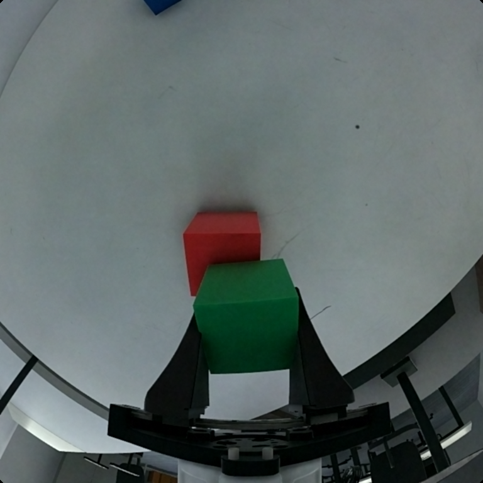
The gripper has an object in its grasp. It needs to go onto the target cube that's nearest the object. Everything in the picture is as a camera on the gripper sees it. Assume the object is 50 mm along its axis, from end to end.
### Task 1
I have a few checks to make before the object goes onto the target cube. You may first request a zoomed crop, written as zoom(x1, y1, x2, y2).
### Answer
zoom(140, 190, 350, 400)
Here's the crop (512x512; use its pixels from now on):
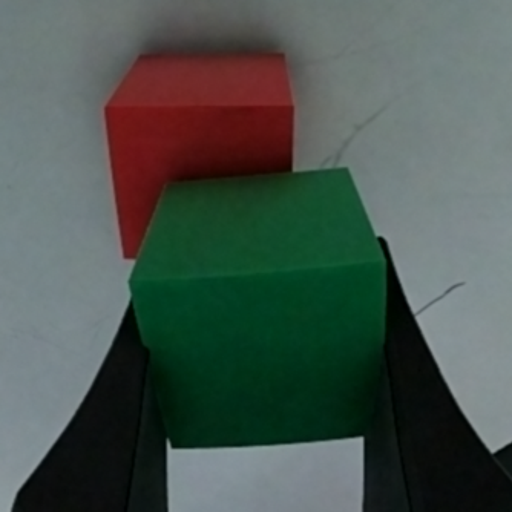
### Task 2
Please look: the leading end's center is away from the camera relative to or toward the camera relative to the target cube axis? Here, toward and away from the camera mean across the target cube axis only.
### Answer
away
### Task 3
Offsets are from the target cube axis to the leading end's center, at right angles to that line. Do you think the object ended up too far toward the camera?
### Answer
No
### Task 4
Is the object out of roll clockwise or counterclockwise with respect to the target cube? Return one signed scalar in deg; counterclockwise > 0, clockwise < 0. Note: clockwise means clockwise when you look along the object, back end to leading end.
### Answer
5
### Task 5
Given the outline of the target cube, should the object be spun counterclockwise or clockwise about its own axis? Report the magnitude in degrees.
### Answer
5° clockwise
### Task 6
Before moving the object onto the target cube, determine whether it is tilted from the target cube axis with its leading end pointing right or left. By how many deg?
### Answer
1° right
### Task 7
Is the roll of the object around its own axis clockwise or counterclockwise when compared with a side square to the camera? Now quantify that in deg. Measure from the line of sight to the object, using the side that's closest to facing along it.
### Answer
4° counterclockwise
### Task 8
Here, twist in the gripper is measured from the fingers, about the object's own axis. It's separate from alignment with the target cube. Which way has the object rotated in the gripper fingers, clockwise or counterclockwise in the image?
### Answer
Counterclockwise
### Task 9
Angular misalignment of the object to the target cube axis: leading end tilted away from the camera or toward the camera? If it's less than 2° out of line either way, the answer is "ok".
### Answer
away
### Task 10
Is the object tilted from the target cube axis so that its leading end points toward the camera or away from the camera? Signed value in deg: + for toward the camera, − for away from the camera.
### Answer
-6
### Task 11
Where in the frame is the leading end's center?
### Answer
(264, 254)
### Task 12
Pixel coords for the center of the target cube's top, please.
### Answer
(201, 190)
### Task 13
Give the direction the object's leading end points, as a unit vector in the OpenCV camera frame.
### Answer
[0.02, -0.29, 0.96]
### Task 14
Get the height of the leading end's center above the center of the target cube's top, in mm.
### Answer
3.9
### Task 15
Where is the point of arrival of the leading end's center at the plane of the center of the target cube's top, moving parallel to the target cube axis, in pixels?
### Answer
(264, 246)
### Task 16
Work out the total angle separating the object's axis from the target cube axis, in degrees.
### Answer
6
